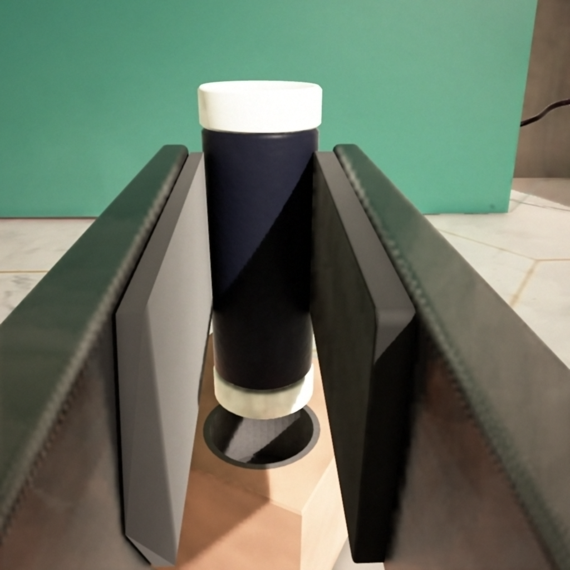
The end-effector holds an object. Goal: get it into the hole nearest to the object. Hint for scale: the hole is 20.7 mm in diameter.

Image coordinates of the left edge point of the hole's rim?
[209, 427]

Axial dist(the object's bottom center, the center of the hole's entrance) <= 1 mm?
No

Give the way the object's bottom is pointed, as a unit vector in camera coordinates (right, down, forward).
[-0.01, 0.91, 0.41]

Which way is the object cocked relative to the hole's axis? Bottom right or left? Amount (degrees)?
0 deg

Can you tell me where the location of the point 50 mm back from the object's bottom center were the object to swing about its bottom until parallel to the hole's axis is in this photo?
[262, 132]

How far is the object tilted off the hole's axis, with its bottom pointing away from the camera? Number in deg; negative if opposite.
-1

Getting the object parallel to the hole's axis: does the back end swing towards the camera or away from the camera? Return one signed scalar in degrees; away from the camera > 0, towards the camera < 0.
-1

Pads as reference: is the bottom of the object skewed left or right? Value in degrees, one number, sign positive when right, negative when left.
0

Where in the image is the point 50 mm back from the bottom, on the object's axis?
[260, 130]

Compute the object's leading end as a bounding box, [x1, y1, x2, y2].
[214, 363, 312, 420]

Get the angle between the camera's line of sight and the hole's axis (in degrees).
50 deg

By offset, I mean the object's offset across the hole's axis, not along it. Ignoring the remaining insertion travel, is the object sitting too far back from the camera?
Yes.

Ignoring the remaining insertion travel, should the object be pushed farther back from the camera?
No.

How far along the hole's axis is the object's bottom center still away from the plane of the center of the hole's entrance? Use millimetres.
7 mm

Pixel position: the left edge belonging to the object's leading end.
[215, 390]

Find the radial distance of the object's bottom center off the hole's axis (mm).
2 mm
